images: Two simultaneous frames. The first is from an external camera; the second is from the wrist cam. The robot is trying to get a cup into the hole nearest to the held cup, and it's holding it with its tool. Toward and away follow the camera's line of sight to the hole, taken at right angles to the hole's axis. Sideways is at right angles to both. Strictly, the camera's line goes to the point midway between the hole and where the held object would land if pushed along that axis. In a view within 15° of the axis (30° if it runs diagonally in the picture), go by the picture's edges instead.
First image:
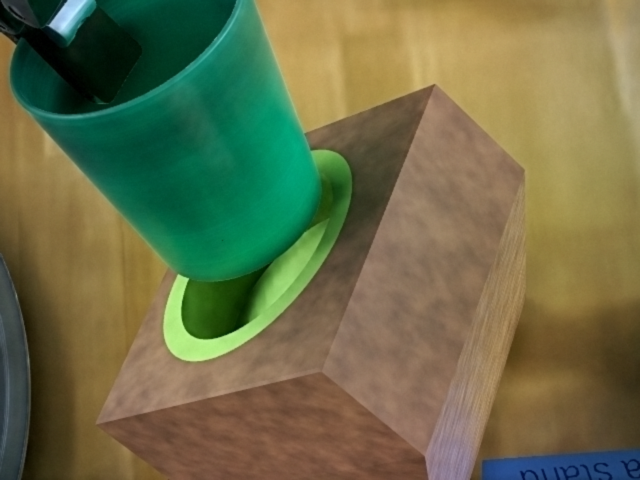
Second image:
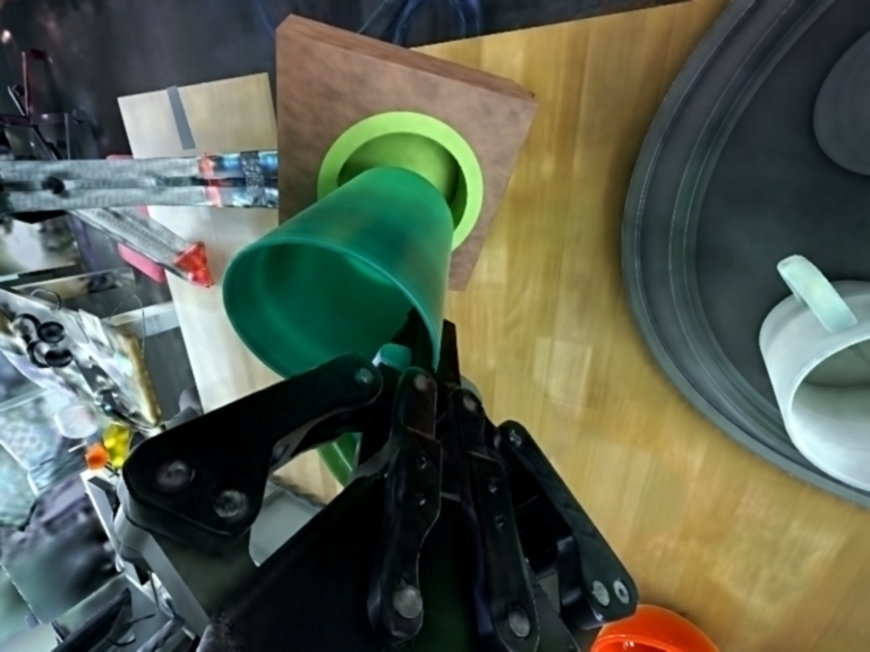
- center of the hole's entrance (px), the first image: (255, 253)
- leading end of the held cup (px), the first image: (242, 217)
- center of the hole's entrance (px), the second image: (402, 202)
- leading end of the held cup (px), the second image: (398, 222)
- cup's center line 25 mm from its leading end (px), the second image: (382, 249)
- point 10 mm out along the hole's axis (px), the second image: (404, 211)
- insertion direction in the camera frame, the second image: [-0.14, -0.70, 0.70]
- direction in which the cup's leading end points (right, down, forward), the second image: [0.21, -0.67, 0.72]
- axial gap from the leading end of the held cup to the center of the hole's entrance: 10.8 mm
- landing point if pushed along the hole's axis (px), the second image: (396, 211)
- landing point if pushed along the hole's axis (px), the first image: (265, 237)

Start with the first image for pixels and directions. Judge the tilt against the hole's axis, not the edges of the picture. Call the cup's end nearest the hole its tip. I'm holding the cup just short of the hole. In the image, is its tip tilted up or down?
Down

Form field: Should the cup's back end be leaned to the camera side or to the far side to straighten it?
The back end should be leaned 15° to the far side.

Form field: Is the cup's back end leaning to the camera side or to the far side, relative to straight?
The back end leans 15° to the camera side.

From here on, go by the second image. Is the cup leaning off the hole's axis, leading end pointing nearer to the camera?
no

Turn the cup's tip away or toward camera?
toward
